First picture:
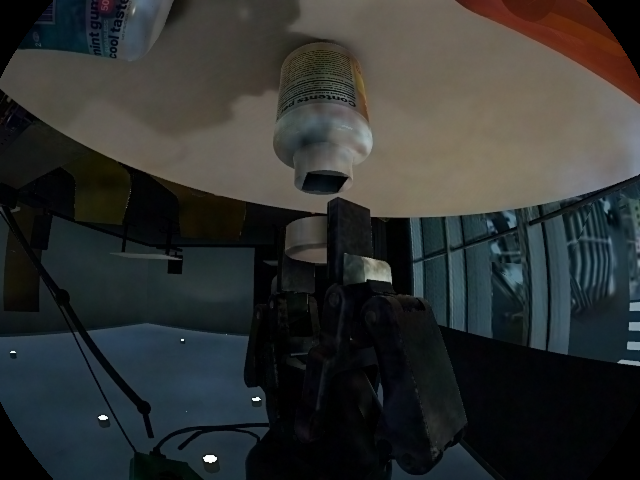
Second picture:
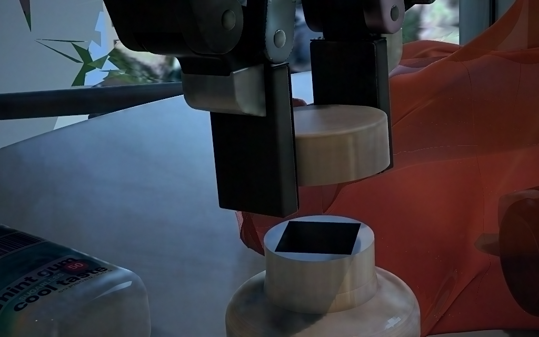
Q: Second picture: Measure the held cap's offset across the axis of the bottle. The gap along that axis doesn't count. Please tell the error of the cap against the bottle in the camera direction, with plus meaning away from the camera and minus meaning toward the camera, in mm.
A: -7.4 mm

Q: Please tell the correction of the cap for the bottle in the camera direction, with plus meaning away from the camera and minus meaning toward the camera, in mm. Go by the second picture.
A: +7.4 mm

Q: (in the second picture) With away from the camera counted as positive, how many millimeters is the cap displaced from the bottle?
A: -7.4 mm

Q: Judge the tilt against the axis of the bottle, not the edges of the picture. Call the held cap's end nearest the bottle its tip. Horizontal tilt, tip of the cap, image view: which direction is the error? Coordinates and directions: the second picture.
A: Right

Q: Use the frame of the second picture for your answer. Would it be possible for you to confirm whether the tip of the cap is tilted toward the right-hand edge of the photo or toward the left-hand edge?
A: It is tilted toward the right-hand edge.

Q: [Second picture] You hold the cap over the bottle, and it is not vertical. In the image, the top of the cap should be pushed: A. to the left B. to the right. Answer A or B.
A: B

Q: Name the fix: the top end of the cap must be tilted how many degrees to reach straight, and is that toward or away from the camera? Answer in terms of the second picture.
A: 6 degrees toward the camera

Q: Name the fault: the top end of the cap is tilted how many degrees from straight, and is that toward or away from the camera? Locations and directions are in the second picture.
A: 6 degrees away from the camera

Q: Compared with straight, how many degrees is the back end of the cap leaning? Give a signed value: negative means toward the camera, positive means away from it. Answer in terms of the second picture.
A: +6°
